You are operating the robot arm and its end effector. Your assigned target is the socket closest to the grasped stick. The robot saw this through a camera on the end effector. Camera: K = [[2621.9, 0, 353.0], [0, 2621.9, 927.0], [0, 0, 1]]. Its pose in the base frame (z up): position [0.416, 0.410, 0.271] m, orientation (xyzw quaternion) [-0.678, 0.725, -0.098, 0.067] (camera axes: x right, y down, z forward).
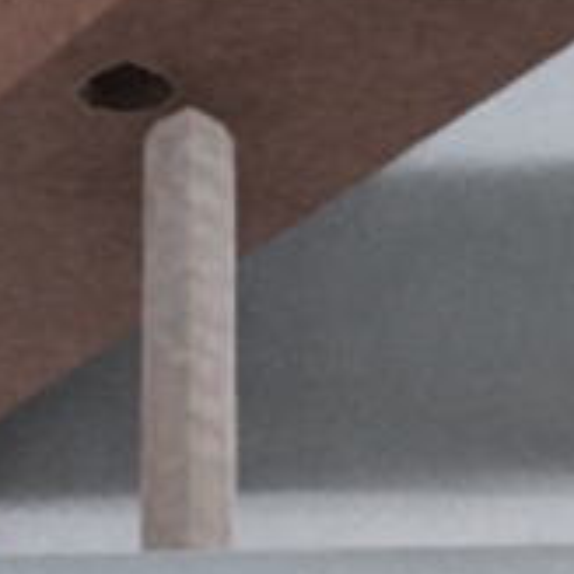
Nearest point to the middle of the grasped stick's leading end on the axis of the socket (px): [129, 132]

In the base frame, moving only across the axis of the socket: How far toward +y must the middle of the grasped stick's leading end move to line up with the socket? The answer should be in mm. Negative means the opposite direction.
5

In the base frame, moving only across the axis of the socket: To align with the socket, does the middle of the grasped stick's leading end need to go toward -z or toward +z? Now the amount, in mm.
2 mm +z
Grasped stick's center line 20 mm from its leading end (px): [189, 351]
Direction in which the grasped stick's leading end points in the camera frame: [-0.02, -0.93, 0.36]

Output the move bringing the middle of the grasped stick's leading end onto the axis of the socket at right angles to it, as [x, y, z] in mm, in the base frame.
[0.0, 4.8, 1.5]
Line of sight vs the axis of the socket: 59°

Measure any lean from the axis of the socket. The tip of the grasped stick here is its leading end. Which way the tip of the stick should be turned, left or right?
It should be turned to the left.
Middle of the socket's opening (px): [126, 91]

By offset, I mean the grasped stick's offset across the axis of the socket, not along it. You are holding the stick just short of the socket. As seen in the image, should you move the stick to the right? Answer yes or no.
No

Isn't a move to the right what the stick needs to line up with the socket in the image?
No

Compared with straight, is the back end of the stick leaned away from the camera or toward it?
Toward the camera

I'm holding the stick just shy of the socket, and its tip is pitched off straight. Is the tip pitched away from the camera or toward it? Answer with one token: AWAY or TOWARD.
AWAY
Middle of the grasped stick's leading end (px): [189, 139]
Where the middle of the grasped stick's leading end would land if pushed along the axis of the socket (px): [186, 99]

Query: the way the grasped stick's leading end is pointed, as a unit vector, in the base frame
[0.99, -0.05, -0.13]

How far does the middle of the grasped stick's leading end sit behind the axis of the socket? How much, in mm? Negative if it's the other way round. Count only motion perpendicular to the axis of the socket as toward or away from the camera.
1

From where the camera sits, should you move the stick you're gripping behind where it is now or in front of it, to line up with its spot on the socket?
In front
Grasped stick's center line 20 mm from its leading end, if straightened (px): [203, 368]
